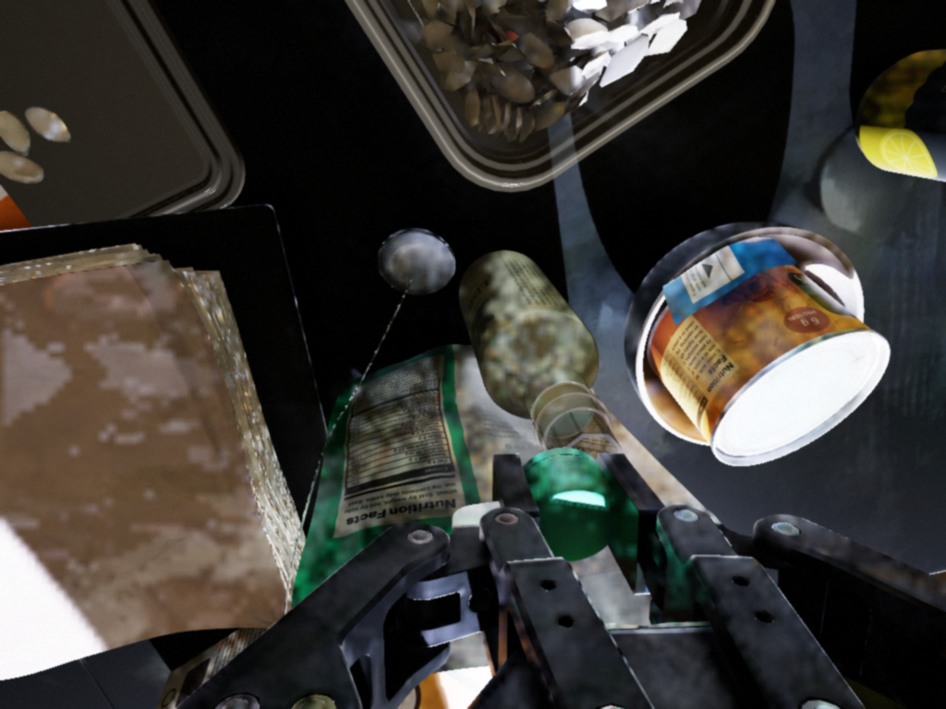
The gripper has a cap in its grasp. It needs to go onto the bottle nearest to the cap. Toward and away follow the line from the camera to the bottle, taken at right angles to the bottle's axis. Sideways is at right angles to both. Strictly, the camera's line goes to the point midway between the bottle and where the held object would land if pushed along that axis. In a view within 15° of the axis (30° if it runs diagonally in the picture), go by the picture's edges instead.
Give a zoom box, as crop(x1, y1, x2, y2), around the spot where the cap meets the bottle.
crop(440, 350, 690, 600)
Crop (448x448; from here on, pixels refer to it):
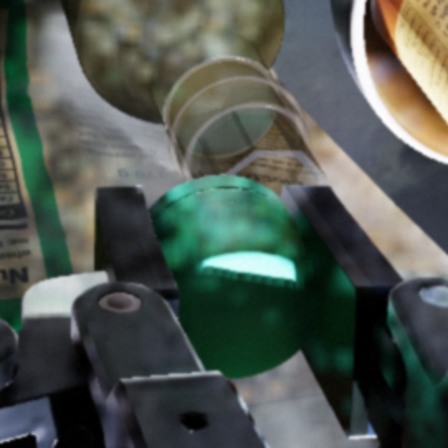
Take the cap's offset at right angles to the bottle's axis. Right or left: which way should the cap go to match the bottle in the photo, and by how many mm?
Right, 11 mm
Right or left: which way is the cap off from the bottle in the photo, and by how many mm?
Left, 11 mm
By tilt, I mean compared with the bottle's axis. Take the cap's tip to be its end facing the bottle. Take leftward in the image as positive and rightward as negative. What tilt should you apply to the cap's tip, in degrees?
4°
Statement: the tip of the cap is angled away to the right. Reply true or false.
true
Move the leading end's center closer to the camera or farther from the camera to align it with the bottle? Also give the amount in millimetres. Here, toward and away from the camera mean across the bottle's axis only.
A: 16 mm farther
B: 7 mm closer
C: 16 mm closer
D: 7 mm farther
D
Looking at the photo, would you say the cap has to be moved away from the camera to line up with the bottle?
Yes
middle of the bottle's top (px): (269, 199)
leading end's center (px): (214, 240)
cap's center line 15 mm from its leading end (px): (233, 305)
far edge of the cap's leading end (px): (241, 296)
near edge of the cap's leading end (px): (185, 180)
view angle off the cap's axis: 39 degrees
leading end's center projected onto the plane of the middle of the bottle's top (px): (196, 197)
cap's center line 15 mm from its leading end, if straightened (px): (241, 304)
